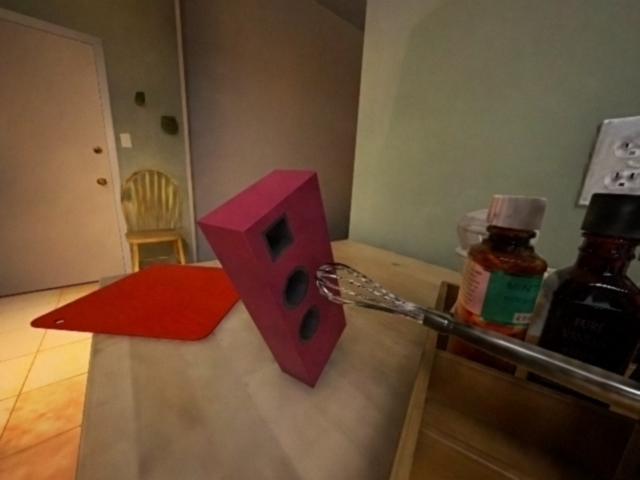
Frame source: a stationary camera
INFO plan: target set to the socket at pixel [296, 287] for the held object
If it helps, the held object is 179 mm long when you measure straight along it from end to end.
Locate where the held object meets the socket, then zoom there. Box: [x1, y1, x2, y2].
[270, 140, 490, 360]
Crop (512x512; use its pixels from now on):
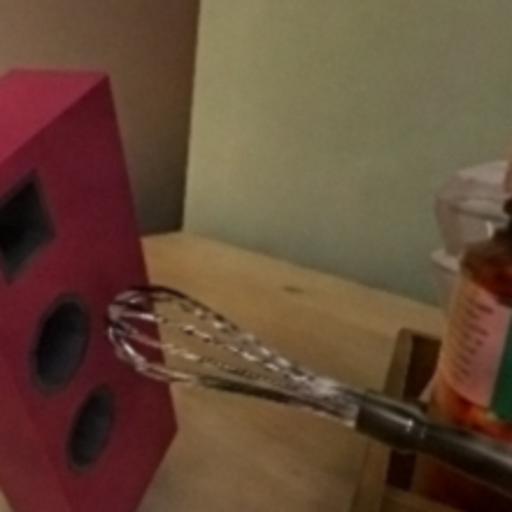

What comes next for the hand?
Swing the held object's back end 5 deg toward the top of the picture, pivoting on its leading end. Move the held object 10.4 mm toward the bottom of the picture and 8.8 mm away from the viewer. Then guide it straight in.

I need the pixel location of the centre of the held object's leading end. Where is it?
(111, 312)

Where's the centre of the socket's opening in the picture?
(62, 343)

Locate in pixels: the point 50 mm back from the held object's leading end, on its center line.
(332, 398)

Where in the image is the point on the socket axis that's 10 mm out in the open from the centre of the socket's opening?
(95, 354)

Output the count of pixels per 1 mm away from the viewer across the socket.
2.1

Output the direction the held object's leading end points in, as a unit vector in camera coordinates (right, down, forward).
[-0.81, -0.24, 0.53]

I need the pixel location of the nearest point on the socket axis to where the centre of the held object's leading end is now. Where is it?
(115, 361)

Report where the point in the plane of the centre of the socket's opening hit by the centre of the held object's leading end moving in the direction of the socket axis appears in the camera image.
(56, 297)

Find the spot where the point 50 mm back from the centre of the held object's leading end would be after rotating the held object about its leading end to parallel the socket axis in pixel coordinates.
(339, 377)

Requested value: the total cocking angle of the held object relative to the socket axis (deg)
5 deg
